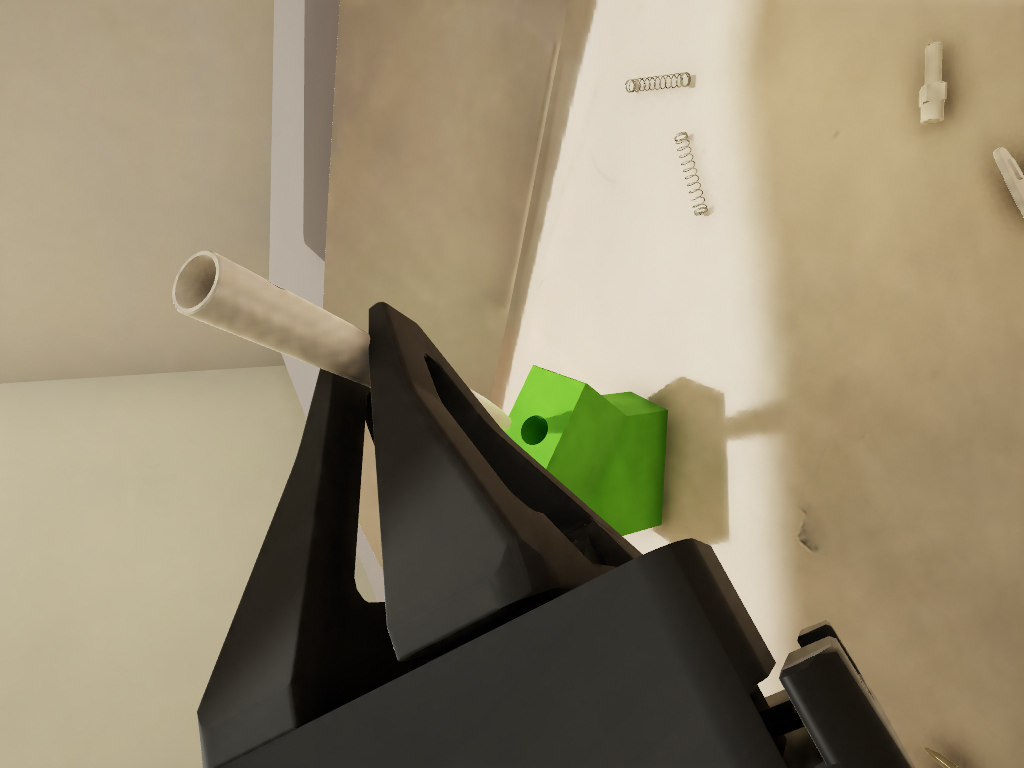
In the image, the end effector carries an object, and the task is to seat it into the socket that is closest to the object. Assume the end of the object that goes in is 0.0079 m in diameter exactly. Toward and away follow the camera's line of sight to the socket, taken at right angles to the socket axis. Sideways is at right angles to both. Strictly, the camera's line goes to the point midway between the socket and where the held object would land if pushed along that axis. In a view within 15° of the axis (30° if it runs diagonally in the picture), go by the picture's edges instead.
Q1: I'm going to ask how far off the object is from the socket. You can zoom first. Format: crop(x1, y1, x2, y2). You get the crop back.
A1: crop(480, 370, 580, 470)
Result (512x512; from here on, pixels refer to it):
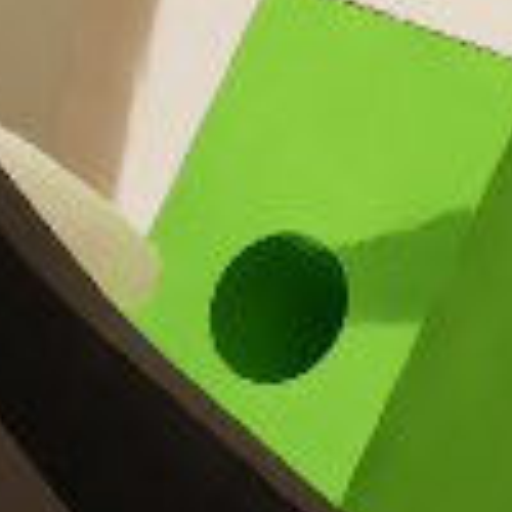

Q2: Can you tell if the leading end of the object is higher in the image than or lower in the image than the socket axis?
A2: lower

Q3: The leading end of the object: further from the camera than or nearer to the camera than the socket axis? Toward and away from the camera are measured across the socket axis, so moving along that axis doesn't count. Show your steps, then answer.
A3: Leading end at (129, 273), socket at (277, 307)
Gap along the axis ≈ 9.8 mm
Pushed straight in, it lands at (212, 317)
Its miss has a component of 52.6 px further from the camera
Scale that way ≈ 13.52 px/mm
Offset = 52.6 / 13.52 = 3.9 mm
Answer: further

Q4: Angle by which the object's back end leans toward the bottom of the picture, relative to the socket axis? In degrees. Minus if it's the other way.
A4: 2

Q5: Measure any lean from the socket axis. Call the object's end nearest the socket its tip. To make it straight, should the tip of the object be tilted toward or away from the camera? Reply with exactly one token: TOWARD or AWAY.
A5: TOWARD

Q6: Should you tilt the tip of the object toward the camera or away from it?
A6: toward

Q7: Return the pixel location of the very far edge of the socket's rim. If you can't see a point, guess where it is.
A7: (220, 276)

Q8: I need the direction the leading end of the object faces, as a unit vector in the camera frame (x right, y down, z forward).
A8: [0.42, 0.26, 0.87]

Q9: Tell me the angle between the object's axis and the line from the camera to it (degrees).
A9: 28 degrees
